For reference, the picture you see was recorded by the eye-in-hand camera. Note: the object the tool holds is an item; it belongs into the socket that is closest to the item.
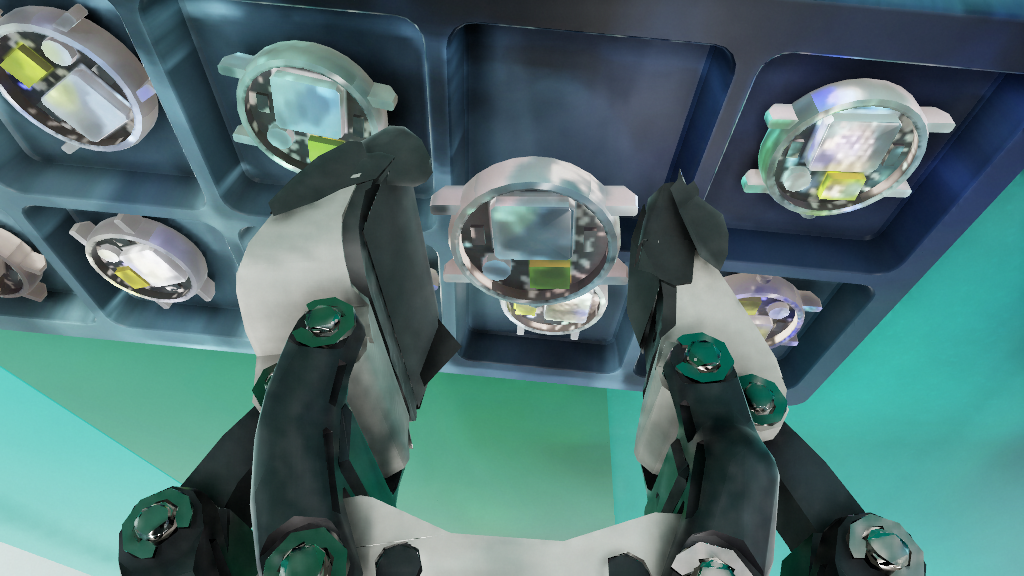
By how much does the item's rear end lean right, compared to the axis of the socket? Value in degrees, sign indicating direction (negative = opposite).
0
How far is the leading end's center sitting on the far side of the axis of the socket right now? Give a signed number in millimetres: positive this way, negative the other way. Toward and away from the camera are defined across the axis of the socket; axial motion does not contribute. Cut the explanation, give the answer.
0
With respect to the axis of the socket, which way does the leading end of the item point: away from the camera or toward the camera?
away
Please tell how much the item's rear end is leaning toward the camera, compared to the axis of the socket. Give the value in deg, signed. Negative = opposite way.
4
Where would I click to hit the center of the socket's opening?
[573, 157]
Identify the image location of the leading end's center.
[535, 221]
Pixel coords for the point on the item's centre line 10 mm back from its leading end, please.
[533, 251]
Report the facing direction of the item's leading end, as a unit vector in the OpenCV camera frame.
[0.07, -0.72, 0.69]
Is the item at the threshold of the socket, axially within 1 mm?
no
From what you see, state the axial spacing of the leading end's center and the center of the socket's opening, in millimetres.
24 mm
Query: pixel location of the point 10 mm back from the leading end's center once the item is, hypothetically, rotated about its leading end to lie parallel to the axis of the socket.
[532, 253]
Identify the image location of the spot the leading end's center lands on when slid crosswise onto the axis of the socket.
[572, 222]
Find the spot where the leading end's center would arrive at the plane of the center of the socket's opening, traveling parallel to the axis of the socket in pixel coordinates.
[539, 156]
